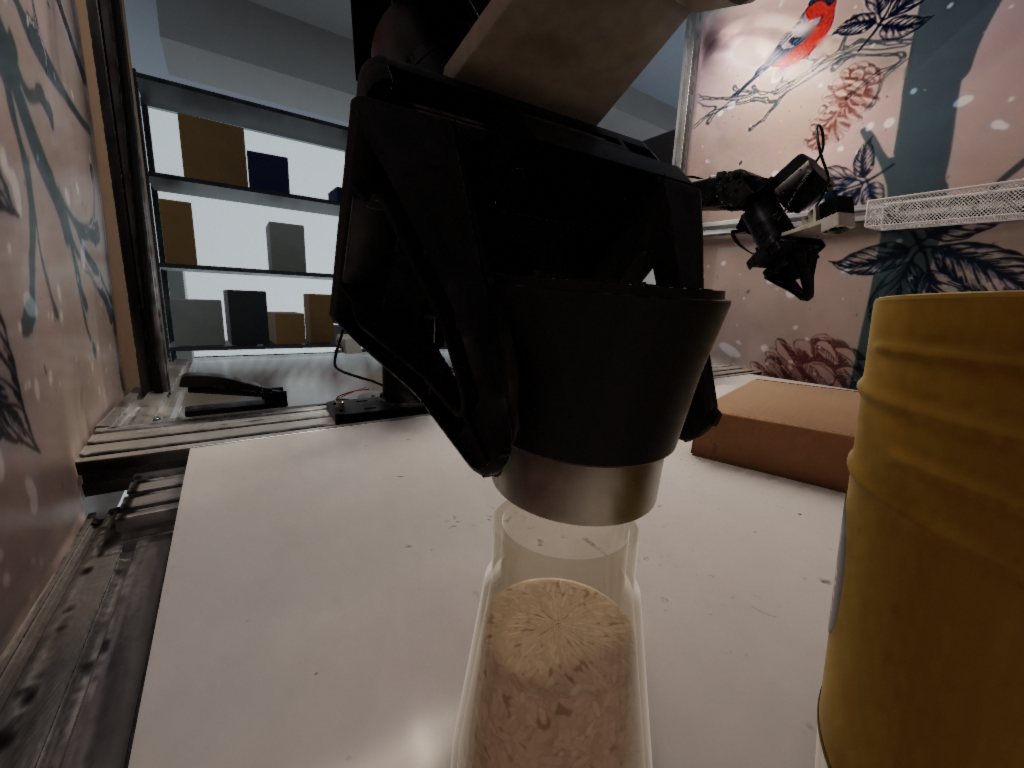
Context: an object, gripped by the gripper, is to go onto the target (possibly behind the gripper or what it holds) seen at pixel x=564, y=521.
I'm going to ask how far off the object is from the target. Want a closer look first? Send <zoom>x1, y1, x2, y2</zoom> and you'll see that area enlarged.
<zoom>300, 160, 760, 620</zoom>
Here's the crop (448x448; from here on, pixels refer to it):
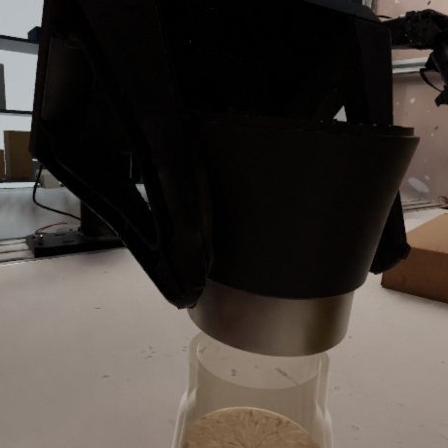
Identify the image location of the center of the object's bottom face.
(265, 310)
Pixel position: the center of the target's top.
(257, 352)
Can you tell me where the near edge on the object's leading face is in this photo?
(262, 355)
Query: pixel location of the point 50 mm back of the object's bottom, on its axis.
(286, 139)
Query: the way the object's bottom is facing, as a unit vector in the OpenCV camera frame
[-0.07, 0.96, 0.26]
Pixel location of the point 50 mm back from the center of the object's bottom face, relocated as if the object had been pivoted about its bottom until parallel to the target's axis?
(276, 139)
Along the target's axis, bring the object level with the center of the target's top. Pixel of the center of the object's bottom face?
(262, 341)
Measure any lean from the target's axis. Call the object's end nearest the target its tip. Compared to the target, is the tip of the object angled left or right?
Left.
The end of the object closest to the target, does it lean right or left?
It leans left.
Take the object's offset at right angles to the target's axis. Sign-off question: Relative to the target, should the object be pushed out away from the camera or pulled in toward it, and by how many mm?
In toward the camera, 7 mm
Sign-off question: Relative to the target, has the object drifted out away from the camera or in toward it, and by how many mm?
Out away from the camera, 7 mm
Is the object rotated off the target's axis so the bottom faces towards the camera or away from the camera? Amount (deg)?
Away, 4.1°
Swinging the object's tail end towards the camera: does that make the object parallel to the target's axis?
No
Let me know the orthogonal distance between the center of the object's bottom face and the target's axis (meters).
0.007 m
